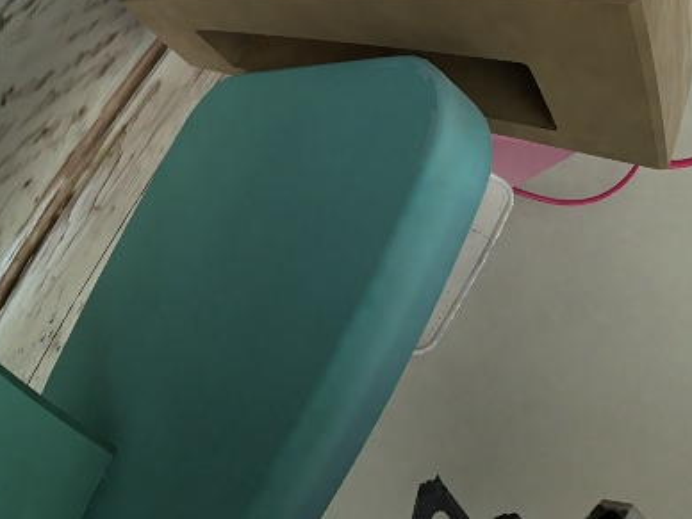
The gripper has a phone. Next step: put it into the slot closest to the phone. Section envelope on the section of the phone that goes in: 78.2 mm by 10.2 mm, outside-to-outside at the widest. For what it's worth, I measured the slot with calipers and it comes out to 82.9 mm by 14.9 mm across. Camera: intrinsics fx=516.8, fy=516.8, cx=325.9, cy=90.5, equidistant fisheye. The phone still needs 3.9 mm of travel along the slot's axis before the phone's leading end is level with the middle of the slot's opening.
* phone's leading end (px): x=314, y=82
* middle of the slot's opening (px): x=324, y=64
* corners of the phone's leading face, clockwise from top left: x=221, y=75, x=431, y=48, x=478, y=95, x=255, y=99
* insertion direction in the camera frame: [0.52, -0.80, 0.30]
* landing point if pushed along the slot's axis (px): x=326, y=64
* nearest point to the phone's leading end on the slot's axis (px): x=312, y=82

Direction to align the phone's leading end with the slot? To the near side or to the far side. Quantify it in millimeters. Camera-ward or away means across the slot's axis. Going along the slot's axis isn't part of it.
far side, 0.8 mm

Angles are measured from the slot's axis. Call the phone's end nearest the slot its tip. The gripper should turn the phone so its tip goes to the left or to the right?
So the tip goes to the right.

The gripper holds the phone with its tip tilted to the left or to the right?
The tip is tilted to the left.

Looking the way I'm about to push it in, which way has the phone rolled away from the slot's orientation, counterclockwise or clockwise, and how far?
Counterclockwise, 11°.

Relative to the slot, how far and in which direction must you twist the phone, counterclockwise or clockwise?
Twist it 11° clockwise.

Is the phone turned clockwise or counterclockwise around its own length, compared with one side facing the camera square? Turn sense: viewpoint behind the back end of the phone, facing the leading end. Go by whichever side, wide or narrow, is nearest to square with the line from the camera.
clockwise

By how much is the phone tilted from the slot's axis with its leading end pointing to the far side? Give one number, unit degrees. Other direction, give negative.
+1
